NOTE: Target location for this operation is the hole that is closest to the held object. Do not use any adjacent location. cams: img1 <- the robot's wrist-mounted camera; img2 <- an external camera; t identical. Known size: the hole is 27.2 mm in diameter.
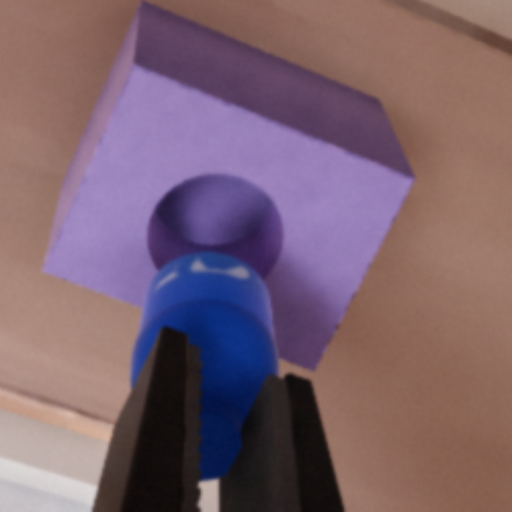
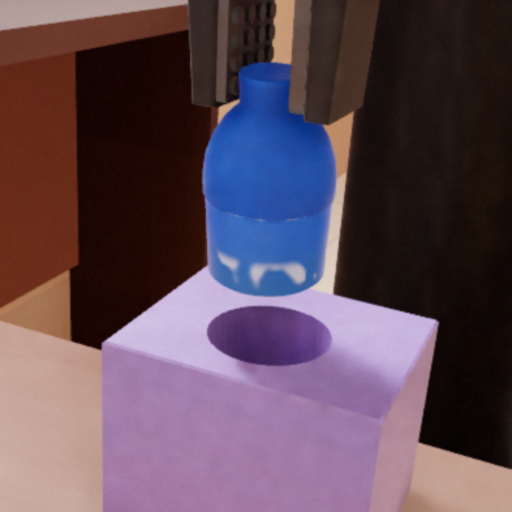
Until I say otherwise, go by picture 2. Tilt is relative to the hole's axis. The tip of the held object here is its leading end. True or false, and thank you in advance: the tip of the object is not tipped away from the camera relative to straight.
False
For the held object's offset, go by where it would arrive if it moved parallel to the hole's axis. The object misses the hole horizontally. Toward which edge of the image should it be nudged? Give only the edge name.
right
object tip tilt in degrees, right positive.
2
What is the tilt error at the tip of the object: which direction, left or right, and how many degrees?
Right, 2°
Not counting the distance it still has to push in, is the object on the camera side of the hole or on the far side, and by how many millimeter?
On the camera side, 5 mm.
